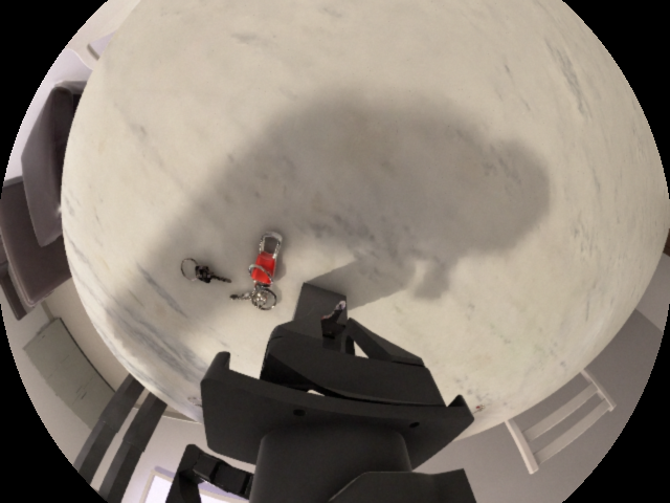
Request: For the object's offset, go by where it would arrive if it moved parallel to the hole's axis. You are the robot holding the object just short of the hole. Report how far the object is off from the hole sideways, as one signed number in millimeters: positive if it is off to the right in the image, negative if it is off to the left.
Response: +3 mm
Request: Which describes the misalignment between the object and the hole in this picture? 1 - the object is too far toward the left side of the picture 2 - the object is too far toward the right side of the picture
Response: 2
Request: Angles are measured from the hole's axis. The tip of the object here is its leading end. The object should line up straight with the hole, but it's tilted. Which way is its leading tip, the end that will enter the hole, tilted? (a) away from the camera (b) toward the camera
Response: a
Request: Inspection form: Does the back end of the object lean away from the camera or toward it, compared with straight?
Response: The back end leans 21° toward the camera.
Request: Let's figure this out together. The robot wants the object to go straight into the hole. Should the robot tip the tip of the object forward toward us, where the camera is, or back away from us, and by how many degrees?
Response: Forward toward us, 21 degrees.
